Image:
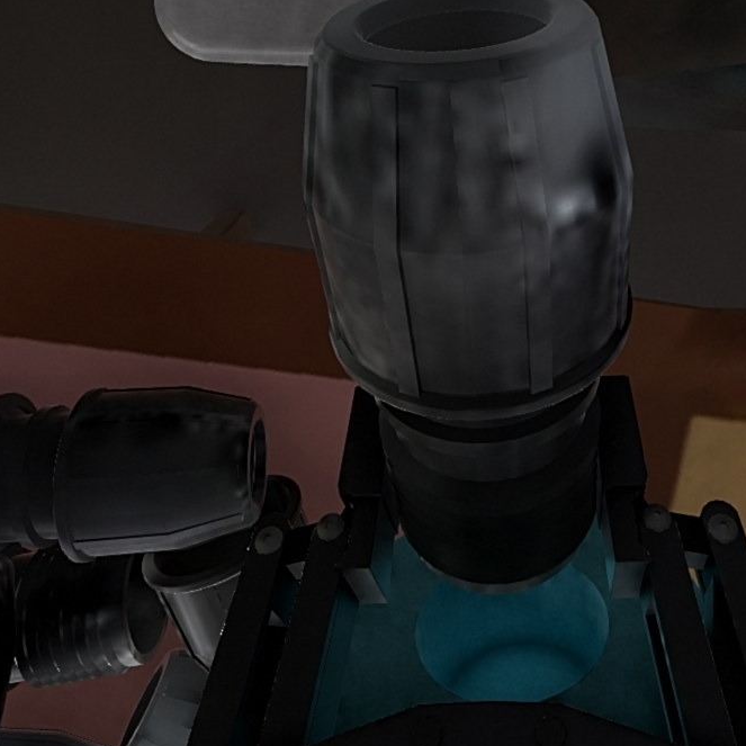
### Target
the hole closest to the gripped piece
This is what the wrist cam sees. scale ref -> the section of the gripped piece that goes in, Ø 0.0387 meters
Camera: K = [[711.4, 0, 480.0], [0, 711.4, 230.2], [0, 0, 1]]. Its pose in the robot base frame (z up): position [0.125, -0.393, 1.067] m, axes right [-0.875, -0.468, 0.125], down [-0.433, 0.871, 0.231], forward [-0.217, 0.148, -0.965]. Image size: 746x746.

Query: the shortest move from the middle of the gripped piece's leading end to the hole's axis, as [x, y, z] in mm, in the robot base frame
[-0.1, 0.0, -0.6]

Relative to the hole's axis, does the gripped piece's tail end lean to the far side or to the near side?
Near side

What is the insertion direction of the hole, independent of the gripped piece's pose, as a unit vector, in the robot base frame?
[-0.56, 0.83, 0.00]

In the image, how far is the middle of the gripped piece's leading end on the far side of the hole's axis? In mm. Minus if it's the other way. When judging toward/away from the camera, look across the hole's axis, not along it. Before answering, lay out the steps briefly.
Leading end at (497, 504), hole at (511, 619)
Gap along the axis ≈ 27.8 mm
Pushed straight in, it lands at (511, 621)
Its miss has a component of 2.1 px to the near side
Scale that way ≈ 3.75 px/mm
Offset = 2.1 / 3.75 = 0.6 mm
Answer: -0.6

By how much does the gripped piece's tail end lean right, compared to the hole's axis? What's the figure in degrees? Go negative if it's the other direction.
+1
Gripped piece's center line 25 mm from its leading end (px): (489, 418)
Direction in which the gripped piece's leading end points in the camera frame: [0.07, 0.83, 0.56]
